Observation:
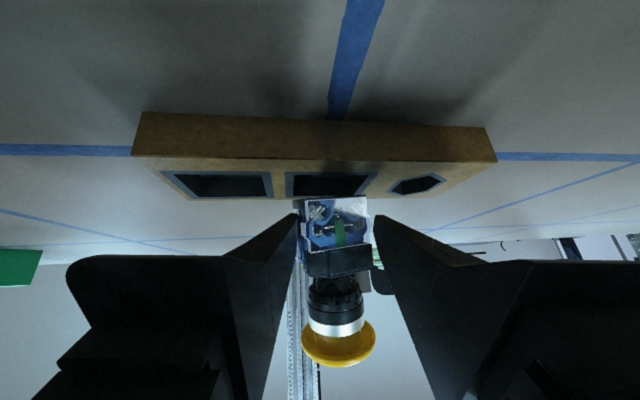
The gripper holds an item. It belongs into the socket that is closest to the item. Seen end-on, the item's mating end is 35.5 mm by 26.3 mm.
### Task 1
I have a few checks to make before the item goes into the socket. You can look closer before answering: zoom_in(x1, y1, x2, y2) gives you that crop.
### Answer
zoom_in(190, 30, 560, 400)
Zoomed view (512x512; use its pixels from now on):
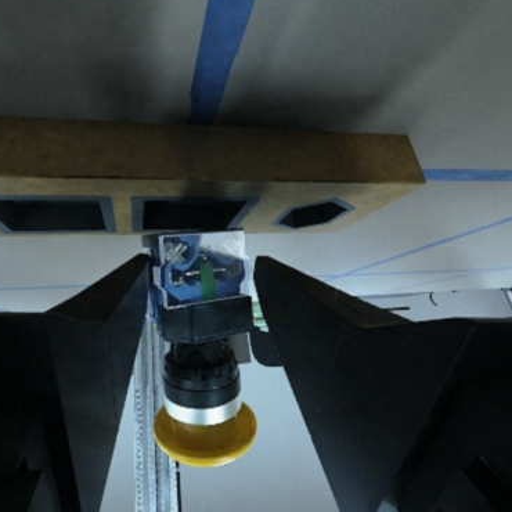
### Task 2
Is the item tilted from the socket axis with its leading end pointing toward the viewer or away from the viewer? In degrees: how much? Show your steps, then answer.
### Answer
If it were straight, the item would be seen about 70° from end-on
It's seen about 89° from end-on
Its tail end leans 89 - 70 = 19° away from the viewer, so its leading end points toward the viewer
Answer: toward, 19°
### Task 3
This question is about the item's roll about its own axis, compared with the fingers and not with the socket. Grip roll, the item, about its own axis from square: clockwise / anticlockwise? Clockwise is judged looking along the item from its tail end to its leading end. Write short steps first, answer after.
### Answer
Across its leading end, its midline runs from (147, 234) to (228, 229)
Square in the fingers, that would run from (146, 234) to (233, 228)
So it's rolled about 19° clockwise
Answer: clockwise
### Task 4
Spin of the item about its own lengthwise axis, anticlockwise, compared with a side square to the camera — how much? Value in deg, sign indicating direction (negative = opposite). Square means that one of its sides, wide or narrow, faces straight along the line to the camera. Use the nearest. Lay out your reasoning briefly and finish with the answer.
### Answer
Across its leading end, its midline runs from (147, 234) to (228, 229)
Square to the camera, that would run from (146, 234) to (233, 228)
So it's rolled about 23° clockwise
Answer: -23
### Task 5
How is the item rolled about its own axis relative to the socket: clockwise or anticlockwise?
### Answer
clockwise
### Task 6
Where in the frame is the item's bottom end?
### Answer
(189, 231)
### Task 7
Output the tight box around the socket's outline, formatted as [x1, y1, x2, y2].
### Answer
[142, 200, 247, 229]
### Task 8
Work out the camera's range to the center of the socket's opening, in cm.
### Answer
11.2 cm
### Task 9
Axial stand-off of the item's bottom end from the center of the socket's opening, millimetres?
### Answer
6.1 mm
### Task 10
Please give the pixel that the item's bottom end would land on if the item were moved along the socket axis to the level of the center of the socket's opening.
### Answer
(188, 217)
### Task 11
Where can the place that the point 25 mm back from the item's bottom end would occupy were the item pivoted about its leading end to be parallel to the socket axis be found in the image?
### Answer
(195, 298)
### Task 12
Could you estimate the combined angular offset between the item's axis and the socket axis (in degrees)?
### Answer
20°
